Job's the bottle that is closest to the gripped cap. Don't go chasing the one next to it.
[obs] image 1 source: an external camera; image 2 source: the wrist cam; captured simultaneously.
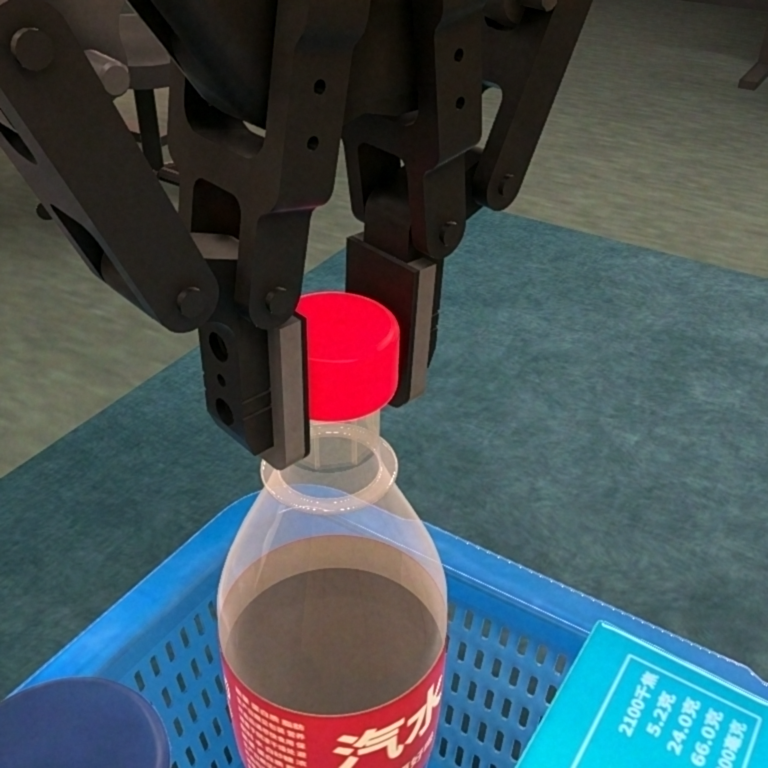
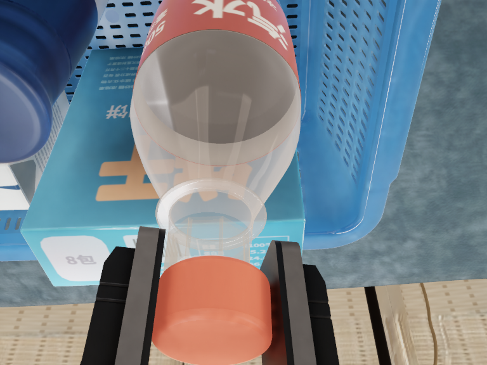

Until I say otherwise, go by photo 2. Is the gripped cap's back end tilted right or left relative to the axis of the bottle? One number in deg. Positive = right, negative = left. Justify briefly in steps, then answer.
Leading end at [214, 284]
10 mm back along its center line: [212, 319]
If it were straight, that would be at [212, 318]
The difference has a component of 0.1 px left
At about 4.0 px/mm, that's 0.1 / 4.0 = 0.0 mm
Its back end leans asin(0.0 / 10) = 0° that way
=> 0
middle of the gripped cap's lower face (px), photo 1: [332, 385]
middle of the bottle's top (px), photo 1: [327, 393]
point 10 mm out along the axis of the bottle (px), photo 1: [326, 356]
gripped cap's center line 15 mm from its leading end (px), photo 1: [331, 329]
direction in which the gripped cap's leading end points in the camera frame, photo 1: [-0.02, 0.81, 0.59]
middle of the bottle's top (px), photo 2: [207, 280]
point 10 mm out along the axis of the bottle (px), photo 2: [205, 314]
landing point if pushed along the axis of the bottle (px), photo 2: [214, 280]
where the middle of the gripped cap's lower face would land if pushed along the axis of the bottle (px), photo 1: [332, 389]
